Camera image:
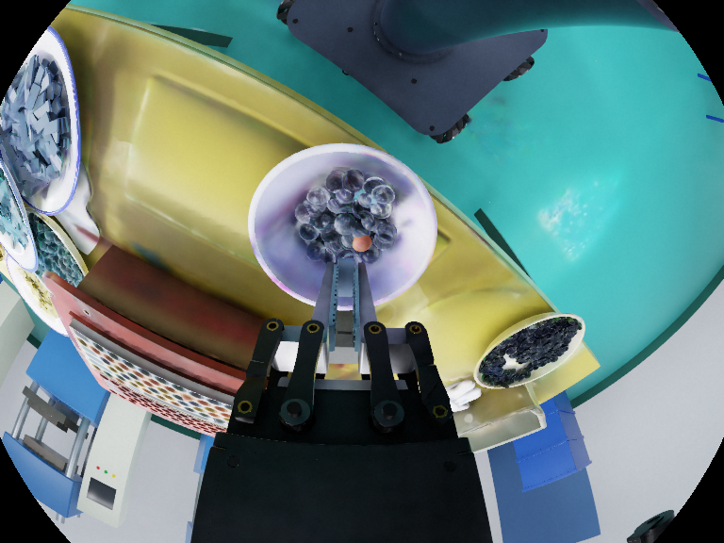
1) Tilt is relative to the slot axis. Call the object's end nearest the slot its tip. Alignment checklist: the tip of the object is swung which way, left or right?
right

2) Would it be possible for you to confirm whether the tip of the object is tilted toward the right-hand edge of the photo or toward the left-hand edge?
It is tilted toward the right-hand edge.

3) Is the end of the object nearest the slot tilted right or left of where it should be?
right

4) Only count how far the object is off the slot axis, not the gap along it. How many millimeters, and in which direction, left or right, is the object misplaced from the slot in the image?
2.6 mm, left

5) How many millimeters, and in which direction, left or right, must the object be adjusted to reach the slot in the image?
2.6 mm, right

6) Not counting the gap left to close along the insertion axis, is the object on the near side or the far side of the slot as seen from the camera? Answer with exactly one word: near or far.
far

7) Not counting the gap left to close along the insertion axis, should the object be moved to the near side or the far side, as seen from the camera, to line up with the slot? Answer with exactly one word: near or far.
near
